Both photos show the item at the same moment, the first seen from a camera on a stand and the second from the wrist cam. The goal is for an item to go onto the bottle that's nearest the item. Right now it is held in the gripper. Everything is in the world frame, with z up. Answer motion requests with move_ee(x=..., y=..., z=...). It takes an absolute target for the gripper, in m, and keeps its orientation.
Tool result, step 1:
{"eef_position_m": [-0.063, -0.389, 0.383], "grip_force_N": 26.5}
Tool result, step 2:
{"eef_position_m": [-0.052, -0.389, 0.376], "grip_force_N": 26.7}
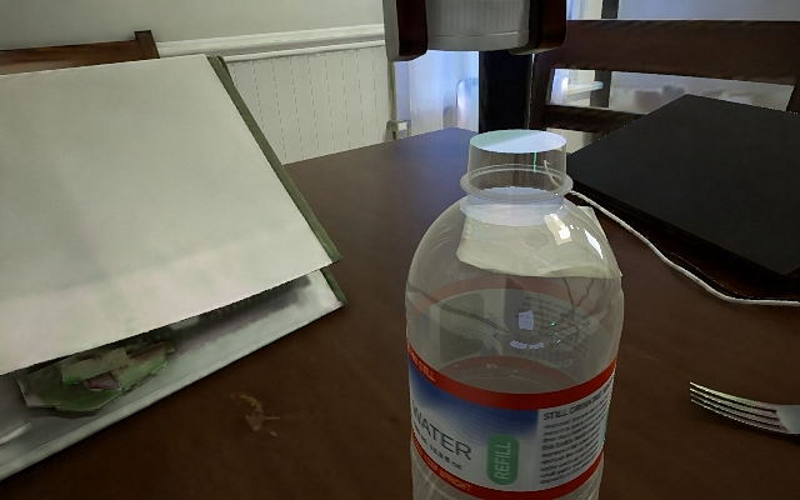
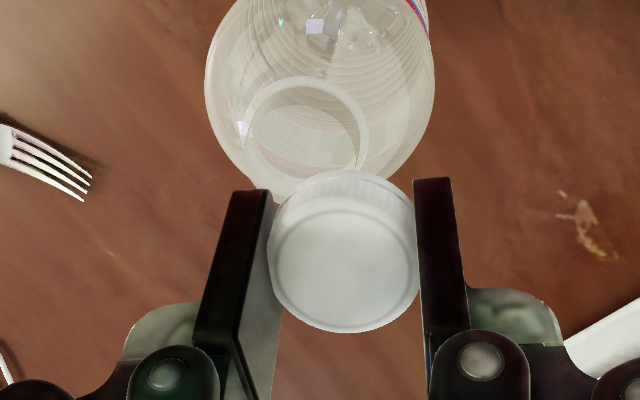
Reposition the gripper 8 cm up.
move_ee(x=-0.052, y=-0.389, z=0.456)
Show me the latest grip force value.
26.7 N
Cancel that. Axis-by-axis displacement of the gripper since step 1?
[0.011, 0.000, -0.007]
